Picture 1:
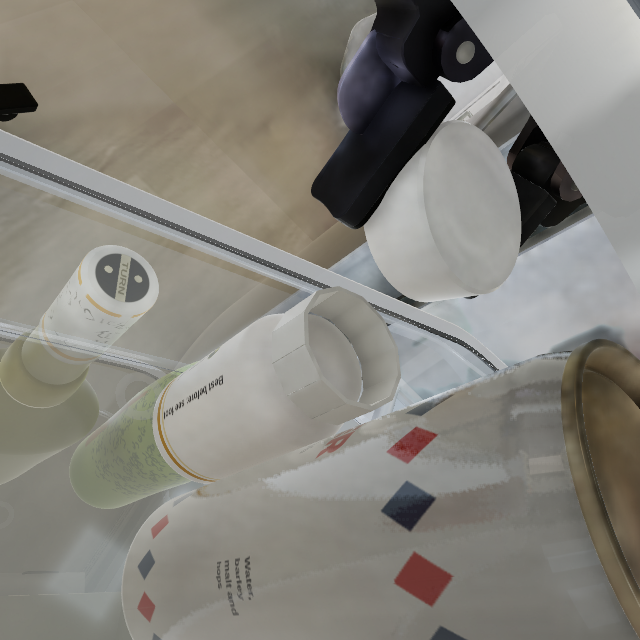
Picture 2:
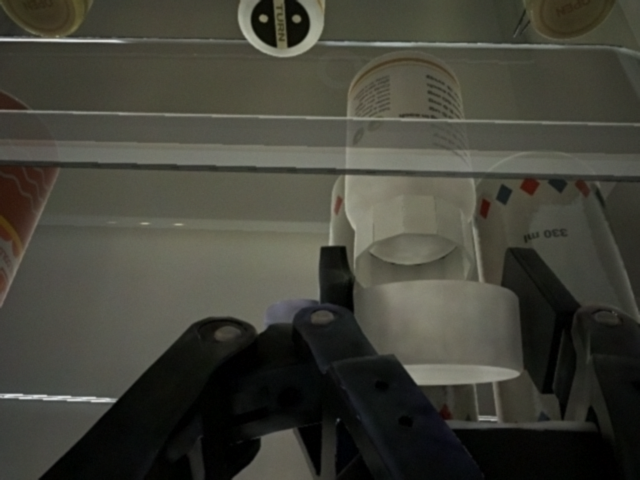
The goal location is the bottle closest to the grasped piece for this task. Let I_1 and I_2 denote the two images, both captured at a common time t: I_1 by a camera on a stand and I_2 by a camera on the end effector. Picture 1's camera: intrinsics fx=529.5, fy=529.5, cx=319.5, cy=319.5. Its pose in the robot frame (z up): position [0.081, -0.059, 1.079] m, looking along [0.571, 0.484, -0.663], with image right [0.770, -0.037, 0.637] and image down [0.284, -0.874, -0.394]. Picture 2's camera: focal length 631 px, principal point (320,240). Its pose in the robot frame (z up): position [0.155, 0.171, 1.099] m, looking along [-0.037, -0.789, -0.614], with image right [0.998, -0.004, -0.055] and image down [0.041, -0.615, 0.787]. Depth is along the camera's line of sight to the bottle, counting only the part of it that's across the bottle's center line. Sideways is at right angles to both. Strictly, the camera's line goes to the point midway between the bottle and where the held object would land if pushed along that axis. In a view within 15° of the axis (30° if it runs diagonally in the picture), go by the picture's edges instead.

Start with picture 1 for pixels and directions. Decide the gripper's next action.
Swing the grasped piece's rear end 16° up in the image and 11° away from the camera, pivoting on its leading end. Move the grasped piece 20 mm down in the image and 17 mm towards the camera. Then slide it straight on.
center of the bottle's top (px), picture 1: (355,345)
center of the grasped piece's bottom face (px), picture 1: (418,222)
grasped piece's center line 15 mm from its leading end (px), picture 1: (464,209)
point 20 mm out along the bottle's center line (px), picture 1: (407,318)
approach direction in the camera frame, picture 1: [-0.64, 0.39, 0.66]
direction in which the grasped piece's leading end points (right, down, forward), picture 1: [-0.64, 0.08, 0.76]
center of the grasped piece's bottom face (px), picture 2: (427,302)
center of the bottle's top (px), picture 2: (413,270)
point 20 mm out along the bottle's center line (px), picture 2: (415,326)
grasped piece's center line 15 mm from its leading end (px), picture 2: (430,361)
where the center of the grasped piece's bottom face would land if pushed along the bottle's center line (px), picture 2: (422,217)
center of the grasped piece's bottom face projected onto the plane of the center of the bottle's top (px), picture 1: (349,269)
